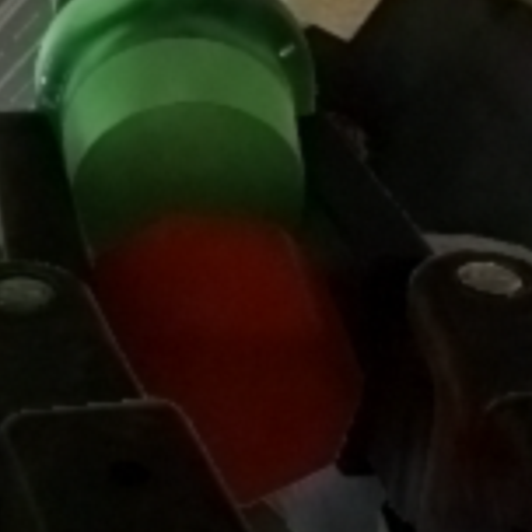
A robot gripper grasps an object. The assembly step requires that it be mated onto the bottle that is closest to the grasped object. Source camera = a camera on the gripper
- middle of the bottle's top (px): (187, 198)
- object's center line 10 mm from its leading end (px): (218, 394)
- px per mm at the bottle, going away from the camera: 8.6
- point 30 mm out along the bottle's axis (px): (220, 426)
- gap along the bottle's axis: 8.1 mm
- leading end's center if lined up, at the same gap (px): (195, 252)
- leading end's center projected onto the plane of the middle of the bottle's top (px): (188, 258)
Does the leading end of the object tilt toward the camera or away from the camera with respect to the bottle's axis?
toward
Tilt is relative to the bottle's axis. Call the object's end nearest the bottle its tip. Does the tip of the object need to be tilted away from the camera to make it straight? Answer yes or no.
yes
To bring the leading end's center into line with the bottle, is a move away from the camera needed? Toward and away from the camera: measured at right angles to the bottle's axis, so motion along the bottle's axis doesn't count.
no
